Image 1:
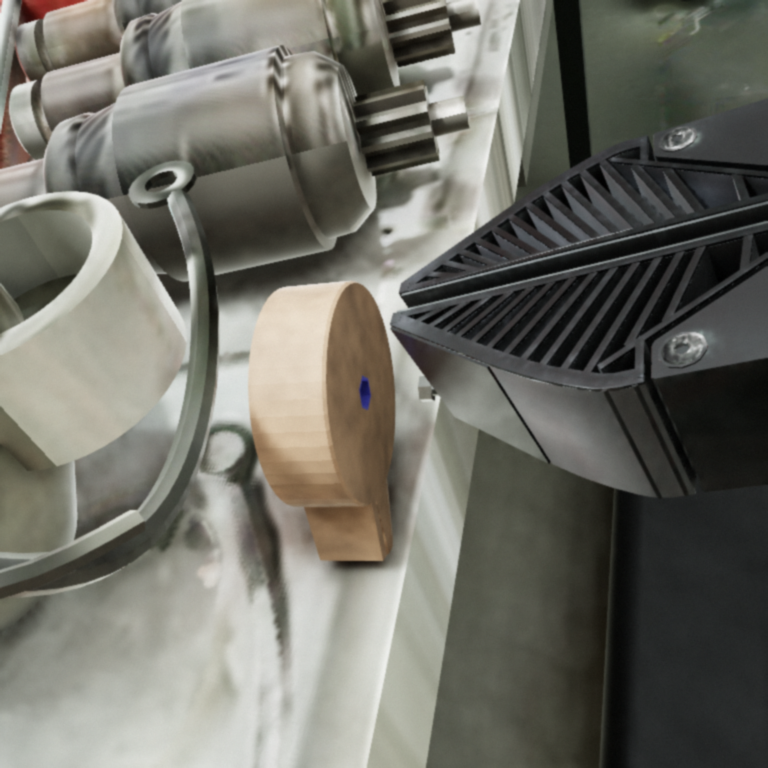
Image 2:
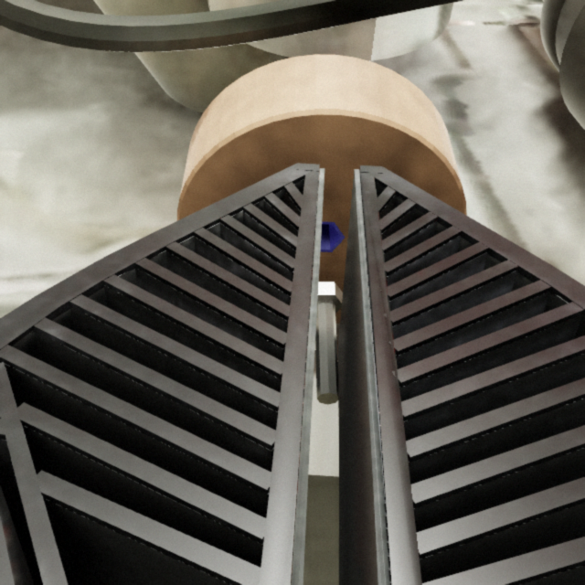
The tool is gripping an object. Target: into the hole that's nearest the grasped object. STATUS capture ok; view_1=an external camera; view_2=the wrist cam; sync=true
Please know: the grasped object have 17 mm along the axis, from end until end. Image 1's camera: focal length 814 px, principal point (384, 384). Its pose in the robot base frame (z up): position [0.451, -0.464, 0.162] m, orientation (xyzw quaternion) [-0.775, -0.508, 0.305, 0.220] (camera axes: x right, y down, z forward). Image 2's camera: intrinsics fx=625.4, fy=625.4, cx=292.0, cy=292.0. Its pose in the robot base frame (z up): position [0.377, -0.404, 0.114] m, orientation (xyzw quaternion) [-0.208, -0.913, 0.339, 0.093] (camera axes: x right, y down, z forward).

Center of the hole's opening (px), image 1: (365, 392)
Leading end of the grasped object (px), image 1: (420, 389)
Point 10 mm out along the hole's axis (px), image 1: (415, 390)
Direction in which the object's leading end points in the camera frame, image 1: [-0.96, 0.04, 0.27]
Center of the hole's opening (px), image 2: (320, 237)
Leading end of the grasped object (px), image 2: (324, 292)
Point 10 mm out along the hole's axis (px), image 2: (322, 286)
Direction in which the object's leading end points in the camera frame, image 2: [0.00, -0.77, 0.64]
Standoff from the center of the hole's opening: 11.1 mm
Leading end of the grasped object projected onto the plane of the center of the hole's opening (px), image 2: (322, 237)
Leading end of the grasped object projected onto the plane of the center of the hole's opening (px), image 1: (365, 391)
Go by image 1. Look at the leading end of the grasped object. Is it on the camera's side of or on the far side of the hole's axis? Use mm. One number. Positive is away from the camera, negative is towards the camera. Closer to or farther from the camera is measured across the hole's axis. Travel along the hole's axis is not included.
0.1
